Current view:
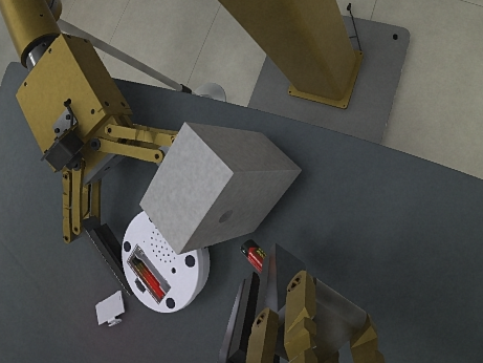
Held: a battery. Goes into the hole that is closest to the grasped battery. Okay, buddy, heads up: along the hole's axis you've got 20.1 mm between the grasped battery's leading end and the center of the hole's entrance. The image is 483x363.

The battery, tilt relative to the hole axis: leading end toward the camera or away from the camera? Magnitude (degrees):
Away, 10°
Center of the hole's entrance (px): [225, 216]
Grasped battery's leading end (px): [245, 244]
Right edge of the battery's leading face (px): [251, 238]
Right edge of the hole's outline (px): [232, 210]
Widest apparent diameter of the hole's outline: 18 px
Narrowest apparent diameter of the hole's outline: 7 px
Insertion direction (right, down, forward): [-0.66, -0.67, 0.36]
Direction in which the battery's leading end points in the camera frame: [-0.63, -0.59, 0.50]
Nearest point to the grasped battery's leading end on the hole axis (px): [247, 240]
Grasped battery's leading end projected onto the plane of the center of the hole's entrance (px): [224, 220]
